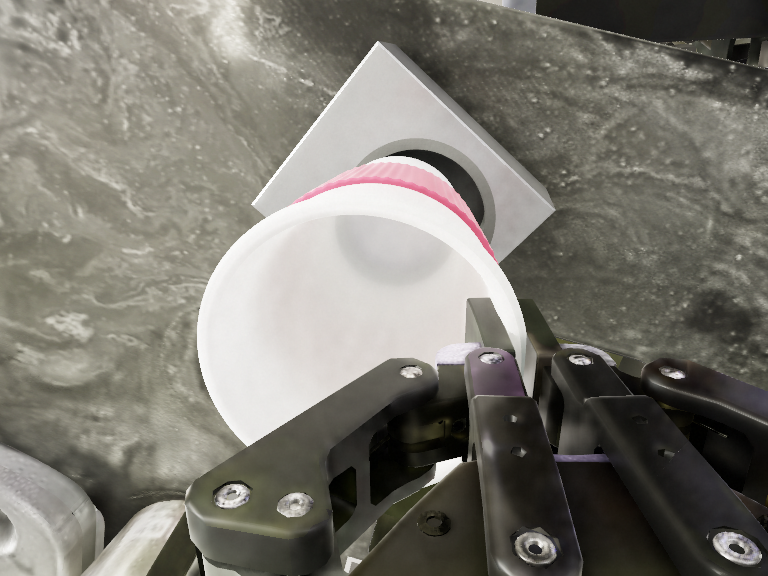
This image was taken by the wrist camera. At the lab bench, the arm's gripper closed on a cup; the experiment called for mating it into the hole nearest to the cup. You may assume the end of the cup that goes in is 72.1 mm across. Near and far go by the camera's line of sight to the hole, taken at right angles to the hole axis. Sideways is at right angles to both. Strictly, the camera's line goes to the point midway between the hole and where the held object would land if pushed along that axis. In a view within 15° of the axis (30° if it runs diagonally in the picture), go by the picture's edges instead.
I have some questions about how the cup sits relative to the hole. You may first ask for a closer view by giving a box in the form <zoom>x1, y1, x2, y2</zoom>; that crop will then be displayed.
<zoom>190, 20, 570, 400</zoom>
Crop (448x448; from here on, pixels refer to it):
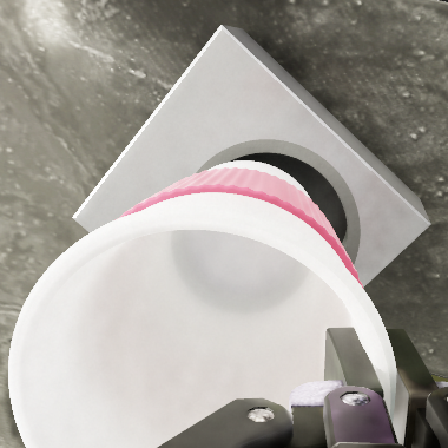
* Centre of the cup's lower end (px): (244, 236)
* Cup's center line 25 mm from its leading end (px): (240, 250)
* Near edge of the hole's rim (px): (305, 162)
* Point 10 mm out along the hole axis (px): (263, 239)
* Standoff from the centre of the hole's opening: 3.9 mm
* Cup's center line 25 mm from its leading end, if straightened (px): (235, 251)
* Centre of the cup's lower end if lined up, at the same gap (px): (265, 236)
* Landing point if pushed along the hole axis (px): (246, 234)

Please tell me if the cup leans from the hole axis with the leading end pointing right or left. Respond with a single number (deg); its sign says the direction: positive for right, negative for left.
-4

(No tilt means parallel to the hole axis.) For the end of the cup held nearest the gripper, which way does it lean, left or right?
right

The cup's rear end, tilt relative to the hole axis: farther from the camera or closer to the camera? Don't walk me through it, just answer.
Closer

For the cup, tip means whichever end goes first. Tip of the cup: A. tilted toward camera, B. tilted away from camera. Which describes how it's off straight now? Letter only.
B

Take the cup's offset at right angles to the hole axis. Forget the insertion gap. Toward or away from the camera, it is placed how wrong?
Too far away from the camera

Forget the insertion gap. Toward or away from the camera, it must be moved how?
Toward the camera
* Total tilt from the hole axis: 5°
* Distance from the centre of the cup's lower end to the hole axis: 9.4 mm
